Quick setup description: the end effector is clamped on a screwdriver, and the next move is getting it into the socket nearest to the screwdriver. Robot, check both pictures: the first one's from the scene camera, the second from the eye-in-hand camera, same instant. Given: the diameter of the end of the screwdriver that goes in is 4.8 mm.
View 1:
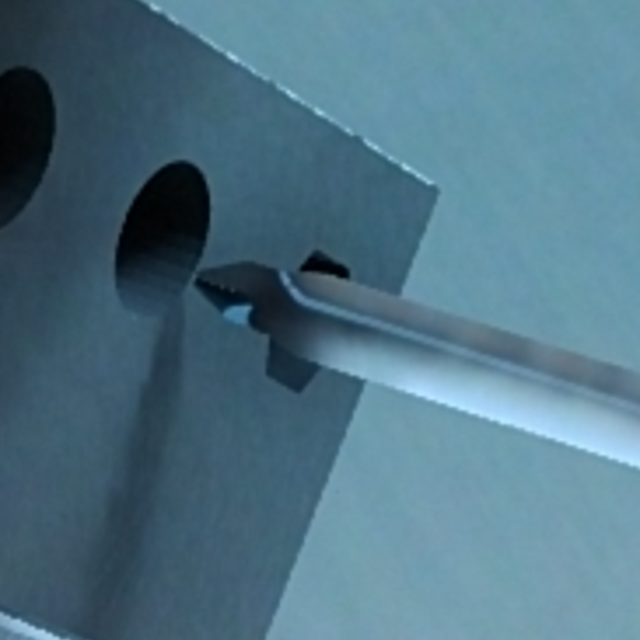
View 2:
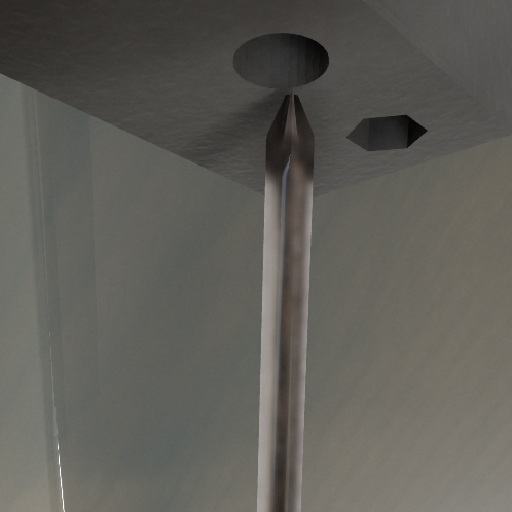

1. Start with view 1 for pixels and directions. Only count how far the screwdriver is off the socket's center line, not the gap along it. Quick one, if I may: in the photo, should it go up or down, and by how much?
Up, 1.5 mm
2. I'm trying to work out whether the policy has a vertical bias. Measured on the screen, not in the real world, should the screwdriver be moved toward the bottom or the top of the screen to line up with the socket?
Top
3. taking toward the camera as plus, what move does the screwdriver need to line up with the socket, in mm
+3.0 mm
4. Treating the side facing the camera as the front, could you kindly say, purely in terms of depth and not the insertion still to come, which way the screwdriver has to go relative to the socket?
Toward the front
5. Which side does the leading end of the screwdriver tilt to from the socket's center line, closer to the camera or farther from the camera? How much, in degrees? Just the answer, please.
1 degree farther
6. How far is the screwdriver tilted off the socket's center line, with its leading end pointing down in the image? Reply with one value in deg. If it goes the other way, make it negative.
1
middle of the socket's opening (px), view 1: (162, 239)
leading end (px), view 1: (198, 279)
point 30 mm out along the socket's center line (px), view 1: (623, 392)
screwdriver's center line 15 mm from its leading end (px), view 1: (423, 350)
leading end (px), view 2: (291, 95)
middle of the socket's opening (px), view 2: (280, 62)
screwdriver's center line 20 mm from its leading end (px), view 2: (285, 312)
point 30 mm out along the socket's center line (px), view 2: (271, 396)
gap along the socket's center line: 1.2 mm
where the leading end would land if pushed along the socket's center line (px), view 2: (292, 80)
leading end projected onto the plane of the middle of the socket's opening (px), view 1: (180, 273)
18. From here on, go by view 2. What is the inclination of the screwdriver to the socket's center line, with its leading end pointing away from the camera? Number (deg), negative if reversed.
1
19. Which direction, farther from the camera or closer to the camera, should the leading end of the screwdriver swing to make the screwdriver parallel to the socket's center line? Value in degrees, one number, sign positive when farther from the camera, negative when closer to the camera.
-1
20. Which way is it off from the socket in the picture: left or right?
Right
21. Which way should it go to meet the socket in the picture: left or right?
Left
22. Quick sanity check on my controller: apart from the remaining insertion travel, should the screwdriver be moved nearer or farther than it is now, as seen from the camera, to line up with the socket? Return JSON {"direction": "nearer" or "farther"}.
{"direction": "nearer"}
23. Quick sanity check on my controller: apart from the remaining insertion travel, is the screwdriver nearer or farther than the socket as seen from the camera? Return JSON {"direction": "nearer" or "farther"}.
{"direction": "farther"}
